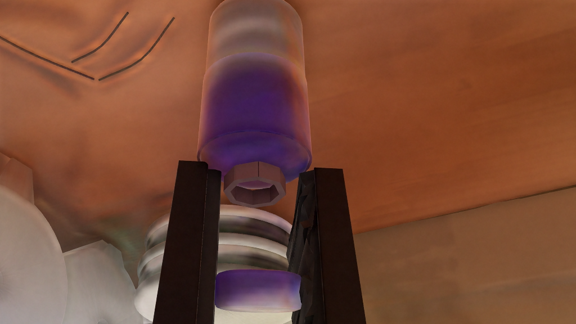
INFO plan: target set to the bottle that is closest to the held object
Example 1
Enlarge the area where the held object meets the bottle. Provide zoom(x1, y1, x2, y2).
zoom(130, 84, 370, 324)
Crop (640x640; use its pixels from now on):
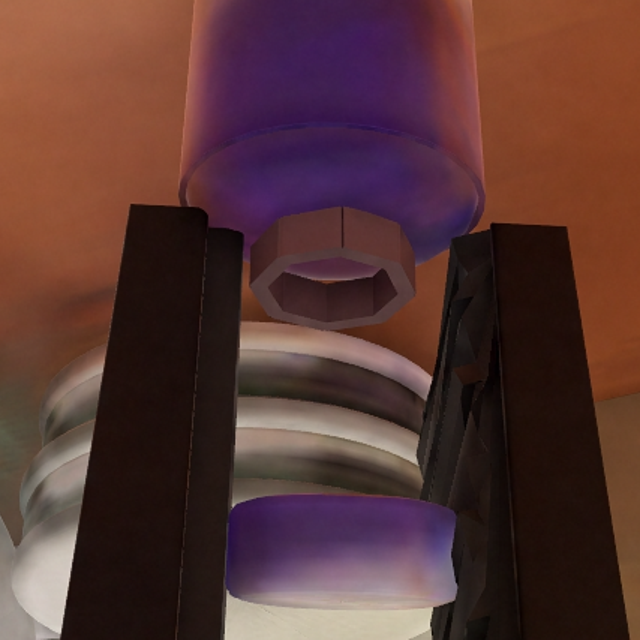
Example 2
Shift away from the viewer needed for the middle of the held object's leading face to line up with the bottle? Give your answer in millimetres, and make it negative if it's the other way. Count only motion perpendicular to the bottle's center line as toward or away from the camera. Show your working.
Leading end at (344, 507), bottle at (332, 290)
Gap along the axis ≈ 17.5 mm
Pushed straight on, it lands at (344, 311)
Its miss has a component of 20.5 px away from the viewer
Scale that way ≈ 6.08 px/mm
Offset = 20.5 / 6.08 = 3.4 mm
Answer: -3.4
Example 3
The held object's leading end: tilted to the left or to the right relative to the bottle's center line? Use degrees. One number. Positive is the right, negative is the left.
+2
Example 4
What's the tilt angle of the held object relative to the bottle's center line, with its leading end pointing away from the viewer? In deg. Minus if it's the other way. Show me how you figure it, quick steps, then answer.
If it were straight, the held object would be seen about 67° from end-on
It's seen about 81° from end-on
Its back end leans 81 - 67 = 14° away from the viewer, so its leading end points toward the viewer
Answer: -14
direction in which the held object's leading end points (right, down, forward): [0.02, -0.95, 0.32]
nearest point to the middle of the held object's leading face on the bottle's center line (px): (332, 489)
